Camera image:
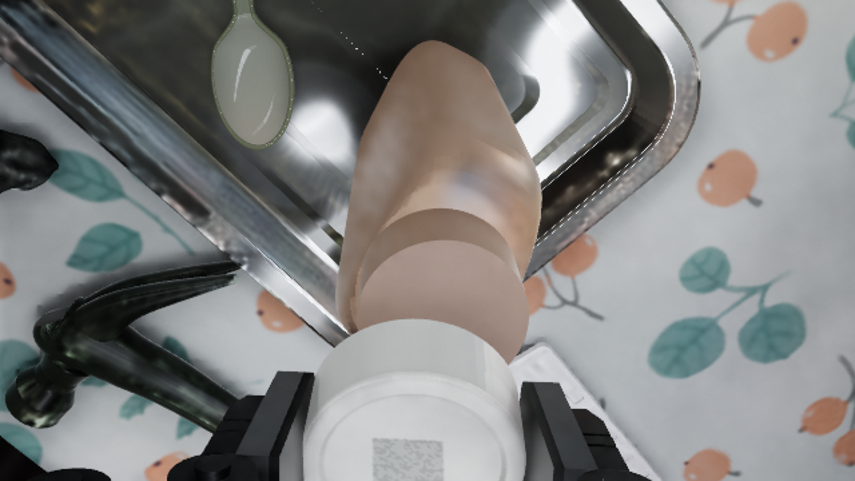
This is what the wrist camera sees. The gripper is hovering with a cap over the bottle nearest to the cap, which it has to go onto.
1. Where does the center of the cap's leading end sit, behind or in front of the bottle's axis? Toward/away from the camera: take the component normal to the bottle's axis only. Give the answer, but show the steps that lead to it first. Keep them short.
Leading end at [414, 405], bottle at [443, 320]
Gap along the axis ≈ 16.3 mm
Pushed straight on, it lands at [413, 361]
Its miss has a component of 39.7 px away from the viewer
Scale that way ≈ 4.05 px/mm
Offset = 39.7 / 4.05 = 9.8 mm
So: Behind
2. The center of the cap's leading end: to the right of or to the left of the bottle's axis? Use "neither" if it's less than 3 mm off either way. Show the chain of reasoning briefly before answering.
Leading end at [414, 405], bottle at [443, 320]
Gap along the axis ≈ 16.3 mm
Pushed straight on, it lands at [413, 361]
Its miss has a component of 32.8 px to the left
Scale that way ≈ 4.66 px/mm
Offset = 32.8 / 4.66 = 7.0 mm
So: Left
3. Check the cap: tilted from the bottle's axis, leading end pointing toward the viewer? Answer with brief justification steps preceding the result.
If it were straight, the cap would be seen about 35° from end-on
It's seen about 39° from end-on
Its rear end leans 39 - 35 = 4° away from the viewer, so its leading end points toward the viewer
So: Yes
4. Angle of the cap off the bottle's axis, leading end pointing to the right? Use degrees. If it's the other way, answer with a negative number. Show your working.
Leading end at [414, 405]
10 mm back along its center line: [413, 439]
If it were straight, that would be at [415, 437]
The difference has a component of 2.2 px to the left
At about 5.34 px/mm, that's 2.2 / 5.34 = 0.4 mm
Its rear end leans asin(0.4 / 10) = 2° that way, so its leading end points to the right
So: 2
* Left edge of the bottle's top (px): [355, 325]
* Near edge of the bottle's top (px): [438, 239]
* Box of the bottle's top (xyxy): [356, 240, 528, 392]
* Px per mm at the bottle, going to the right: 4.7
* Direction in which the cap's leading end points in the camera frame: [0.00, -0.45, 0.89]
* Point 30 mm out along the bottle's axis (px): [451, 402]
